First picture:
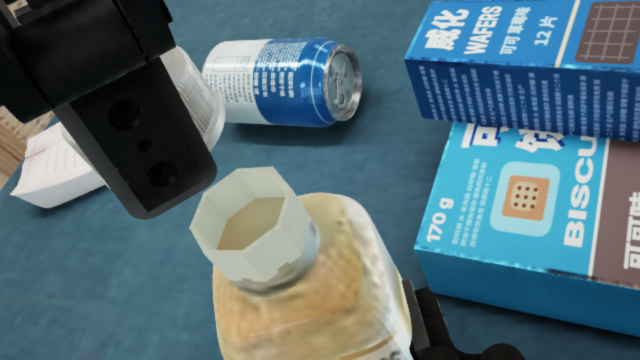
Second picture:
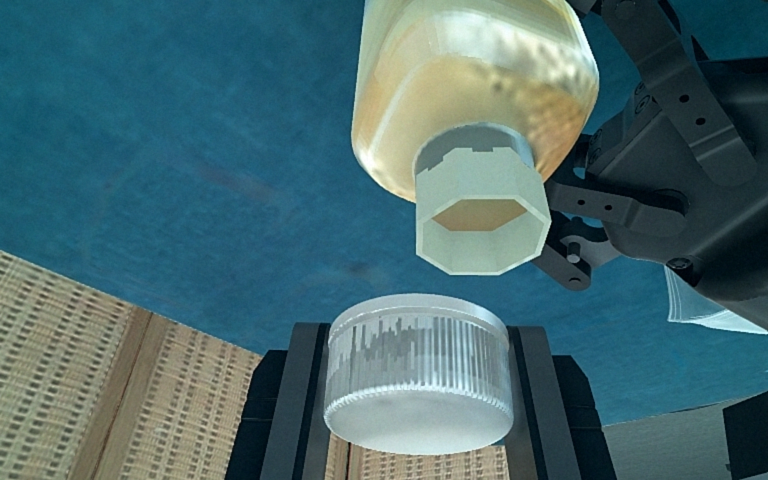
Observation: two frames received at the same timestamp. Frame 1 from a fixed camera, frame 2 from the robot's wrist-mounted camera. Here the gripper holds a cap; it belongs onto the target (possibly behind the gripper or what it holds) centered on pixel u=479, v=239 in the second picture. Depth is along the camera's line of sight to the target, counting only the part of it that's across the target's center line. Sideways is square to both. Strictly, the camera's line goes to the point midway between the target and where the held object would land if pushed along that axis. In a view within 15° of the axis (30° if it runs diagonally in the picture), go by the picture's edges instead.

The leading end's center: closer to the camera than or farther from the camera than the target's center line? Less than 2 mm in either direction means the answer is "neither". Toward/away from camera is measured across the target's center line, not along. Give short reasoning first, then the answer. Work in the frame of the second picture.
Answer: The second picture: leading end at (417, 341), target at (479, 239)
The first picture: leading end at (162, 138), target at (239, 208)
Let g be the gap along the axis, d the offset away from the second picture's camera, and s the offset to the right in the second picture
s ≈ -14.5 mm
In the second picture it looks 19.8 mm out along the axis: 0.79 g + 0.61 d + 0.05 s = 19.8
In the first picture it looks -4.1 mm across the axis (right is positive): -1.0 d + 0.04 s = -4.1
Solving: g = 23.3 mm, d = 3.5 mm
Answer: farther
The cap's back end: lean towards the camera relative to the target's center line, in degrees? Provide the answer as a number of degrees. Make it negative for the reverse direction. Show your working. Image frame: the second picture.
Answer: If it were straight, the cap would be seen about 63° from end-on
It's seen about 62° from end-on
Its back end leans 63 - 62 = 1° closer to the camera, so its leading end points farther from the camera
Answer: 1
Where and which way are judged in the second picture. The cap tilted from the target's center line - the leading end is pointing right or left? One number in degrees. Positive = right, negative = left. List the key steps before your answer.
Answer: Leading end at (417, 341)
10 mm back along its center line: (417, 387)
If it were straight, that would be at (417, 387)
The difference has a component of 0.3 px left
At about 5.11 px/mm, that's 0.3 / 5.11 = 0.1 mm
Its back end leans asin(0.1 / 10) = 1° that way, so its leading end points right
Answer: 1
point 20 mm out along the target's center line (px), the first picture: (202, 163)
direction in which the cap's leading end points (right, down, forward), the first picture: [0.35, 0.61, 0.71]
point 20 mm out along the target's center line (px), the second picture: (487, 316)
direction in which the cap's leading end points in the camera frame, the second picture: [0.04, -0.78, 0.63]
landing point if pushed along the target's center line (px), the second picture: (417, 251)
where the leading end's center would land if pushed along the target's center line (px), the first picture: (207, 191)
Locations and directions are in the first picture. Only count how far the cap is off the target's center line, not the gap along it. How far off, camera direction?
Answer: 14.4 mm too far from the camera.
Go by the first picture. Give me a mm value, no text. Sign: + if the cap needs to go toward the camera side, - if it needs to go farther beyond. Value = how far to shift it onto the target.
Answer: 14.4
